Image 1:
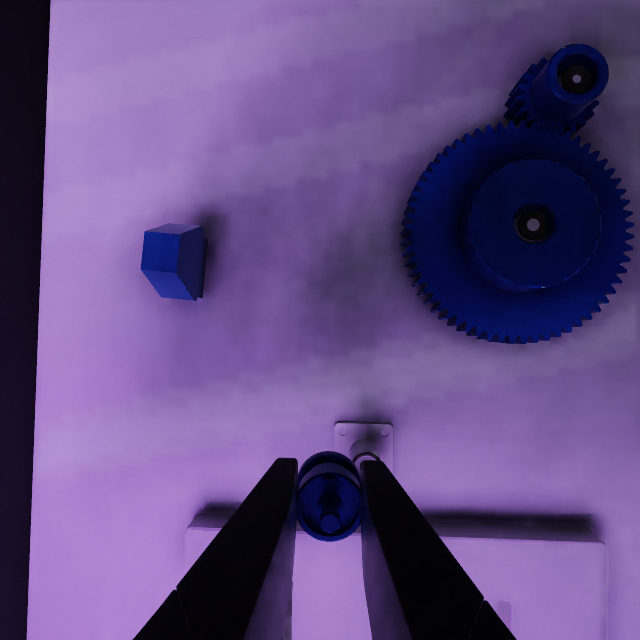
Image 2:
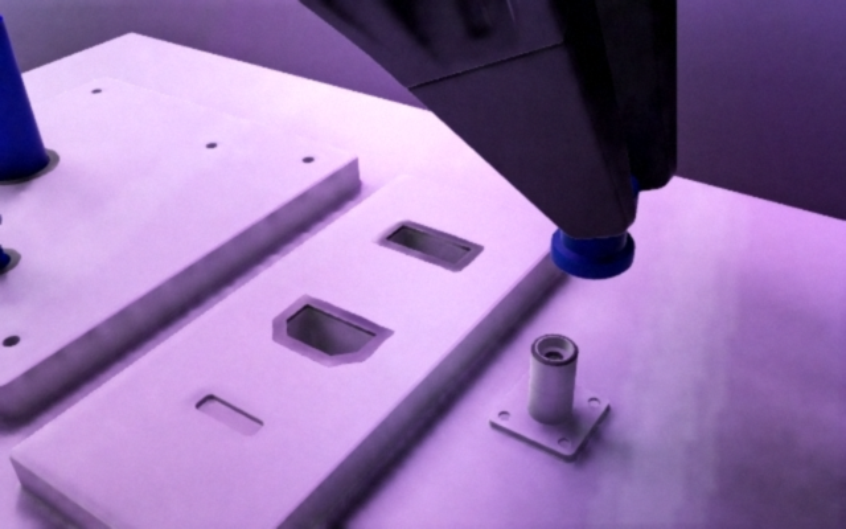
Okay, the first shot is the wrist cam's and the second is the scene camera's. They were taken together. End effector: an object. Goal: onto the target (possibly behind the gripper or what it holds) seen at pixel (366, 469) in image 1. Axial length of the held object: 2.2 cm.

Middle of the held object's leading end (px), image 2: (591, 256)
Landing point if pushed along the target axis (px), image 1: (329, 463)
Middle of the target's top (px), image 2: (554, 348)
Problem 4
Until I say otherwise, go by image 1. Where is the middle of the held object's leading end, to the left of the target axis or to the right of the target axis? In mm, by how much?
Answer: Left, 9 mm
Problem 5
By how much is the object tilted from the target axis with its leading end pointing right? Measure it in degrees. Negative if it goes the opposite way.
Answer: -2
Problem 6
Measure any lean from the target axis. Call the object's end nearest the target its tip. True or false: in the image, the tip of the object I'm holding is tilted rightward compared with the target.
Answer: False
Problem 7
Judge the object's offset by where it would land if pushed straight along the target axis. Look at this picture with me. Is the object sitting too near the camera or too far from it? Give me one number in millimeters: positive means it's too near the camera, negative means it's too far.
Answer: +2 mm
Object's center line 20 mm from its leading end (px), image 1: (330, 518)
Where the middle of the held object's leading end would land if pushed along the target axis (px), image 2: (584, 321)
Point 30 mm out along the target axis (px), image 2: (566, 202)
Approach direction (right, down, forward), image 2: [0.03, 0.82, 0.57]
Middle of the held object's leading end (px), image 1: (328, 481)
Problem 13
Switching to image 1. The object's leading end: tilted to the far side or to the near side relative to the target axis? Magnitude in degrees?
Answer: 0 deg
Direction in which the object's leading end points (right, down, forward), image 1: [0.01, 0.03, 1.00]
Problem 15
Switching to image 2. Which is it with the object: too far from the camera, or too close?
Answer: Too far from the camera, 8 mm.
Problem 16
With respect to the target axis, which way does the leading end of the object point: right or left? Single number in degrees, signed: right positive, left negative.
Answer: 0
